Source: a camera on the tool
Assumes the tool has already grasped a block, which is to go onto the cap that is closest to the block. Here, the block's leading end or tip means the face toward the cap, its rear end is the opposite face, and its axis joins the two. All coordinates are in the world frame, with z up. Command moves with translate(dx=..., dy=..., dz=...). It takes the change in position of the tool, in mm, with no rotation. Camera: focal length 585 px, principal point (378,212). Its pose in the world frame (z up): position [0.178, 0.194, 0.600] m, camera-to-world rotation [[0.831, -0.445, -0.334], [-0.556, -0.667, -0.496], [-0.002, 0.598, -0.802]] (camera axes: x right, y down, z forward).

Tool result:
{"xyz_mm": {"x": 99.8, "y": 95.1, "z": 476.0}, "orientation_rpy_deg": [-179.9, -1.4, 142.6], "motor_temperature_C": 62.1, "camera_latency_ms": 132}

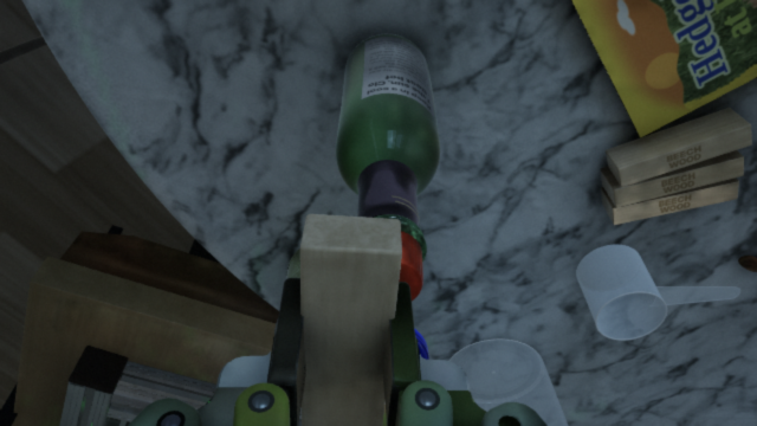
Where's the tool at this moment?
{"x": 99.8, "y": 95.1, "z": 476.0}

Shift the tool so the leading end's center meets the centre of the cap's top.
translate(dx=6.2, dy=-13.9, dz=-22.2)

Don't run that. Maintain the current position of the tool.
translate(dx=0.0, dy=0.0, dz=0.0)
